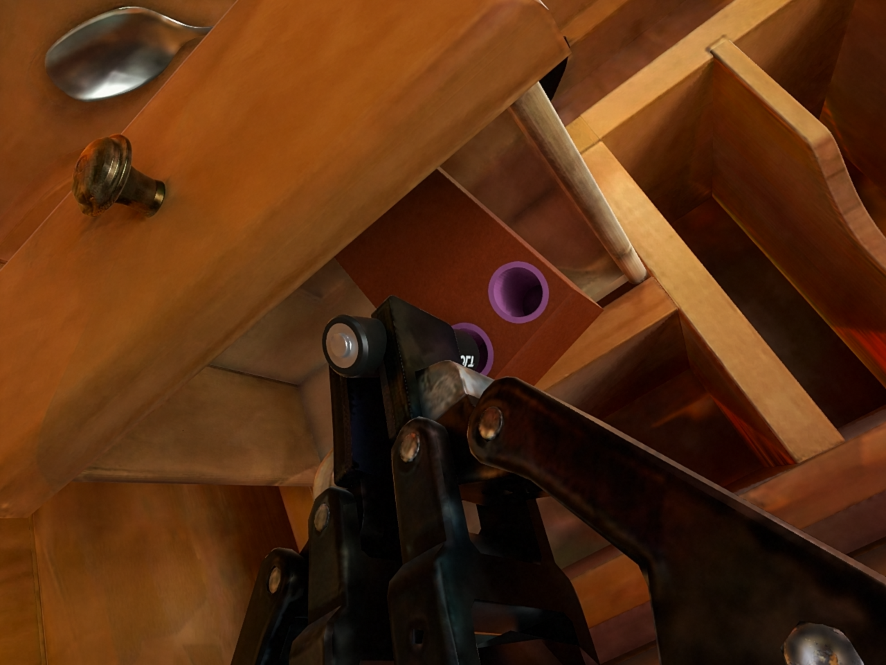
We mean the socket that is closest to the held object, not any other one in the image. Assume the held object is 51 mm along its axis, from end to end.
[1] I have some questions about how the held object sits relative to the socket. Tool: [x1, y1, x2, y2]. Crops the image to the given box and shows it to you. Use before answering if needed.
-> [270, 240, 490, 460]
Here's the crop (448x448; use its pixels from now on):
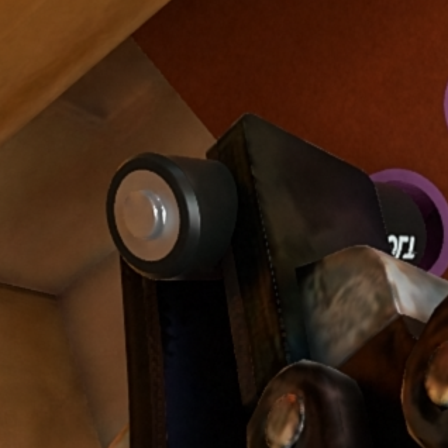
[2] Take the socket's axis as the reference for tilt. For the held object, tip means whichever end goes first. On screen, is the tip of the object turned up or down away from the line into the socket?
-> up
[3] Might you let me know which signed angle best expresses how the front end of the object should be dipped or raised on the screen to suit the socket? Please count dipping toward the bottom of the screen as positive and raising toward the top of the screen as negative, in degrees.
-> +6.5°
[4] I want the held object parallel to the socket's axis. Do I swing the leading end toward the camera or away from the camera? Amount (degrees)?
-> 1.3° away
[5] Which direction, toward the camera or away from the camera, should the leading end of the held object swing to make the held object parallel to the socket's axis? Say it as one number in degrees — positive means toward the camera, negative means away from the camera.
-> -1.3
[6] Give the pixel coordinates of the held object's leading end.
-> (389, 229)
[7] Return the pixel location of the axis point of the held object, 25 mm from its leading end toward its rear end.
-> (279, 225)
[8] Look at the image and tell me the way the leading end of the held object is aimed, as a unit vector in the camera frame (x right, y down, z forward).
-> [0.57, 0.05, 0.82]
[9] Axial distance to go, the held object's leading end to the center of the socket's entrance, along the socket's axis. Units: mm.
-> 1.8 mm
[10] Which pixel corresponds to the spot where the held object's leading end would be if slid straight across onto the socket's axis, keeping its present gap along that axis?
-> (391, 228)
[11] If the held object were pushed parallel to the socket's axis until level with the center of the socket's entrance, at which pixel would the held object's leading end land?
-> (395, 231)
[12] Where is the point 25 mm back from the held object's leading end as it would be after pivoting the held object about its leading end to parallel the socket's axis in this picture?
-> (288, 203)
